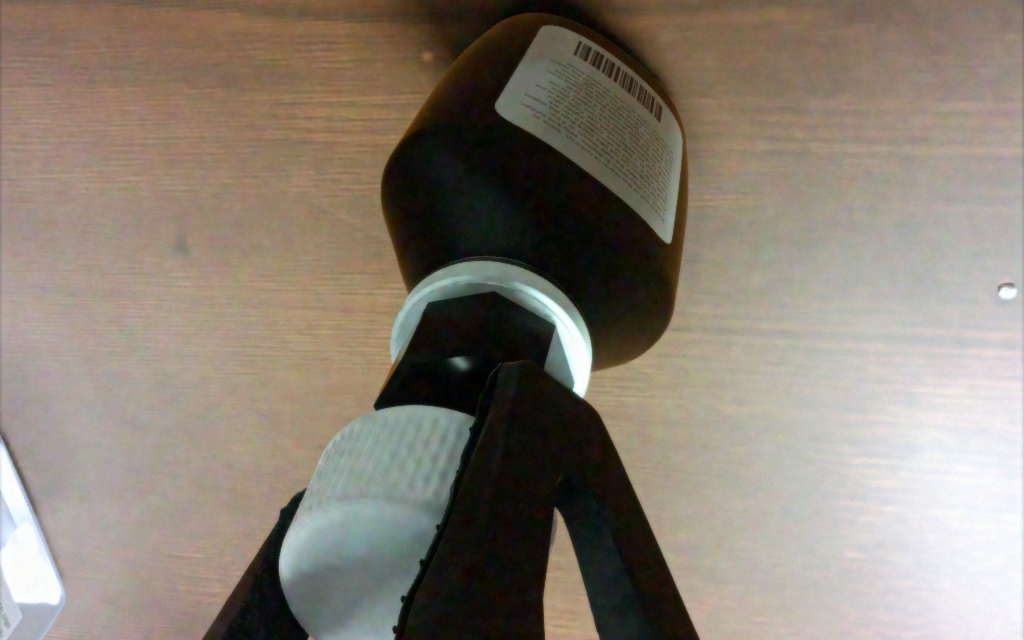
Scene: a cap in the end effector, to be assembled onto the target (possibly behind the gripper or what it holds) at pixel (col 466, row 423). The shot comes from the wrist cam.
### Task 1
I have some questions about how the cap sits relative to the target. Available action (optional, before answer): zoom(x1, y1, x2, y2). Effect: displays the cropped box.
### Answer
zoom(270, 230, 680, 640)
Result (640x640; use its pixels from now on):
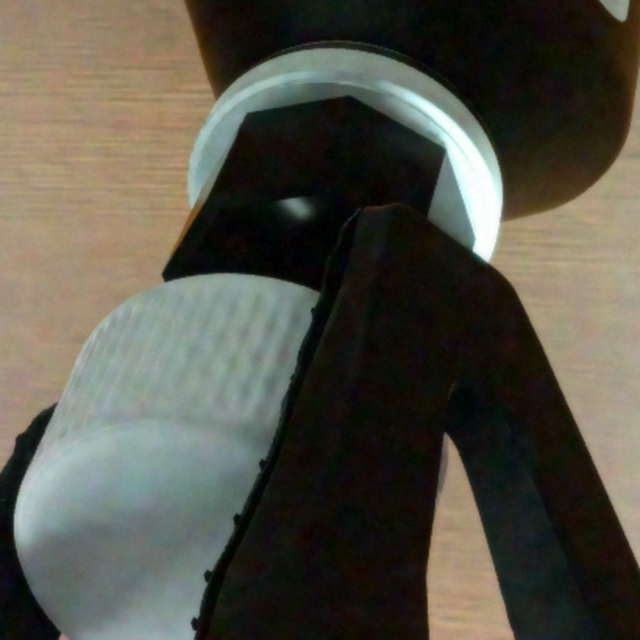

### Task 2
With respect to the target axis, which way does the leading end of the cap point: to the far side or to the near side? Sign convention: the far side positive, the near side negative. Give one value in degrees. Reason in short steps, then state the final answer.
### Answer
If it were straight, the cap would be seen about 44° from end-on
It's seen about 43° from end-on
Its rear end leans 44 - 43 = 1° to the near side, so its leading end points to the far side
=> 1

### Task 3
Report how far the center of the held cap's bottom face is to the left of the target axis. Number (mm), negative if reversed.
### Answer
0.2

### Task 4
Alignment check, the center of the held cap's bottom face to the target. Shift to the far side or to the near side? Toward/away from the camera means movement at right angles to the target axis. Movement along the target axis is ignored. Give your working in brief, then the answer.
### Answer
Leading end at [258, 429], target at [306, 301]
Gap along the axis ≈ 13.5 mm
Pushed straight on, it lands at [295, 324]
Its miss has a component of 25.1 px to the far side
Scale that way ≈ 9.02 px/mm
Offset = 25.1 / 9.02 = 2.8 mm
=> near side
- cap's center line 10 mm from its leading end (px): [227, 516]
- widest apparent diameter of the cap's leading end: 385 px
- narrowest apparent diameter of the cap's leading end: 285 px
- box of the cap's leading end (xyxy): [73, 273, 449, 570]
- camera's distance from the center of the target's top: 15.5 cm
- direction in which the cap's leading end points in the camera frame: [0.17, -0.52, 0.84]
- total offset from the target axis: 2.8 mm
